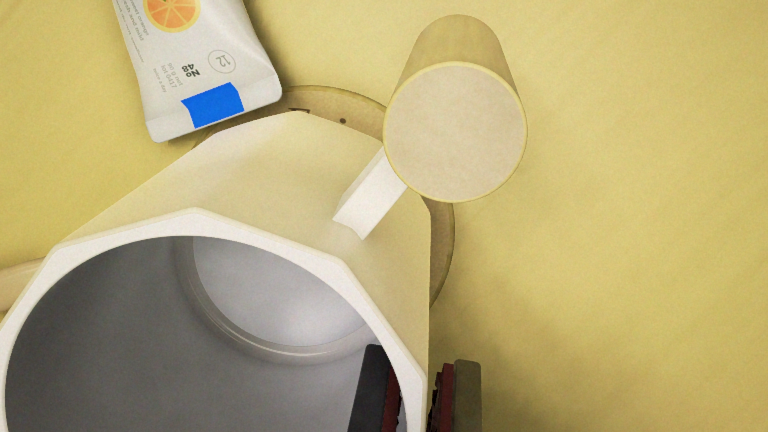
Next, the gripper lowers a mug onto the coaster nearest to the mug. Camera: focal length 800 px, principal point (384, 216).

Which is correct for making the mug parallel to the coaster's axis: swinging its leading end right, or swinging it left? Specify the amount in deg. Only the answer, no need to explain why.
0 deg

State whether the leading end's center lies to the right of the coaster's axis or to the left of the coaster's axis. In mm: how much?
0 mm

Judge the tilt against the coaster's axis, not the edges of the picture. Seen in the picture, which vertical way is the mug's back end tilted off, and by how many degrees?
Down, 8°

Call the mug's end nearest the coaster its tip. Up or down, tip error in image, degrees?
Up 8°

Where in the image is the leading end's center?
(297, 246)

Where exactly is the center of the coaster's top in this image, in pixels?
(310, 231)

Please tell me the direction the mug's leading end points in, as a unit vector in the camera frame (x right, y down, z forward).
[0.06, -0.28, 0.96]

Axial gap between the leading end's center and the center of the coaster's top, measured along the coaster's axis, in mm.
Hard to tell from nearly end-on: about 21 to 50 mm. A look from the side would settle it.

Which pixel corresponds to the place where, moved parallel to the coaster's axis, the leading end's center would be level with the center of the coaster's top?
(311, 230)
